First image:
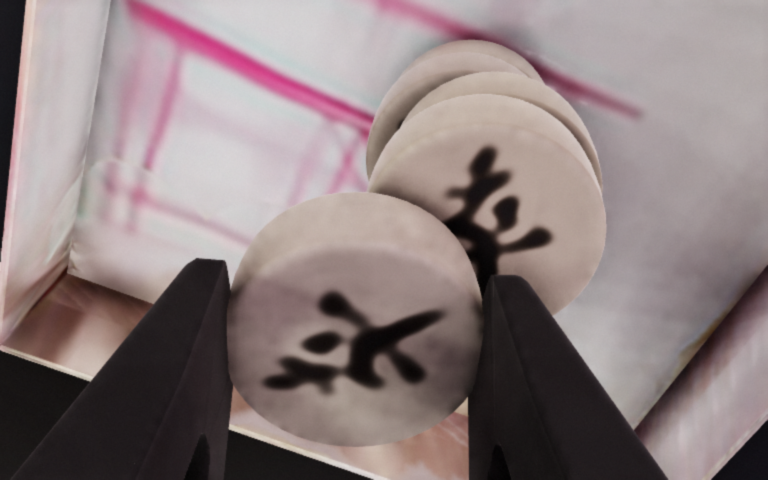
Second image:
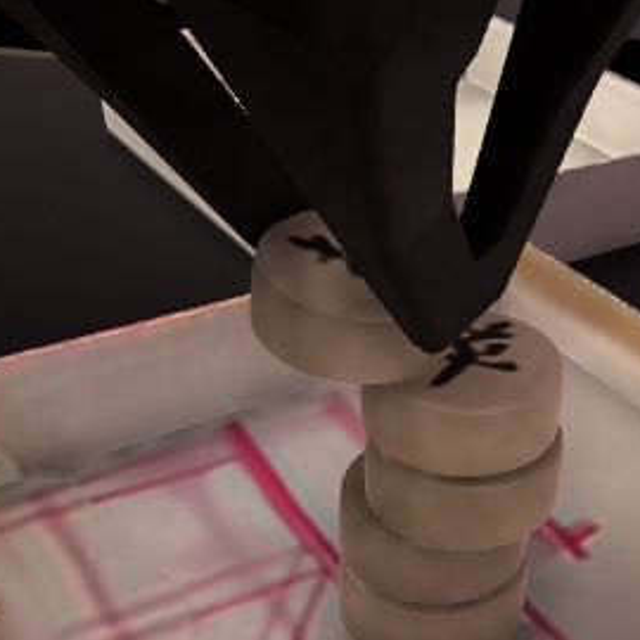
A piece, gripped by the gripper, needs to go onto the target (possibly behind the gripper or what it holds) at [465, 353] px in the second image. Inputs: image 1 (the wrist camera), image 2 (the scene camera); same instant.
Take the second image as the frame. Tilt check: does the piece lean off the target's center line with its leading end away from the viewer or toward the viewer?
away
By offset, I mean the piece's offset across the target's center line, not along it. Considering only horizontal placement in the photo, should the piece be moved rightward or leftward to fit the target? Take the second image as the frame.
It should be moved rightward.
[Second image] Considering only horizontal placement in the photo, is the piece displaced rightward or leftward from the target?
It's displaced leftward.
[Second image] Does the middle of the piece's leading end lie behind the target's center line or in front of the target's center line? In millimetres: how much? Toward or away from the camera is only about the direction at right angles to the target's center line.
behind, 2 mm
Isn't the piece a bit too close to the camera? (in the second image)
No
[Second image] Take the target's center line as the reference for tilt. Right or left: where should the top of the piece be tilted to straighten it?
left
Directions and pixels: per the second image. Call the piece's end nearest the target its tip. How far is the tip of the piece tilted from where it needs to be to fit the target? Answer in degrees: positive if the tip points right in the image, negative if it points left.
-5°
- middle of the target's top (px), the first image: (481, 241)
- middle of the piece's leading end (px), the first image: (356, 294)
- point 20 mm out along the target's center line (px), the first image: (485, 361)
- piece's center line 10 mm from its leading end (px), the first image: (354, 353)
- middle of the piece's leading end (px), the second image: (353, 325)
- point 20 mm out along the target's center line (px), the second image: (476, 215)
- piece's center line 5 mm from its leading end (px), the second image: (358, 293)
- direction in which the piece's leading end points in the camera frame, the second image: [-0.21, 0.84, 0.49]
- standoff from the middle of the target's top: 2 mm
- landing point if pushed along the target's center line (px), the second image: (353, 340)
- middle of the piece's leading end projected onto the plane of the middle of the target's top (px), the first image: (359, 283)
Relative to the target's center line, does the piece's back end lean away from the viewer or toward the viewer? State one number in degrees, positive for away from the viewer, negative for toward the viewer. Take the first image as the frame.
0
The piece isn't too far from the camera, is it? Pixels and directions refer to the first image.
Yes, it is.
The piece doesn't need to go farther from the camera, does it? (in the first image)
No, it doesn't.
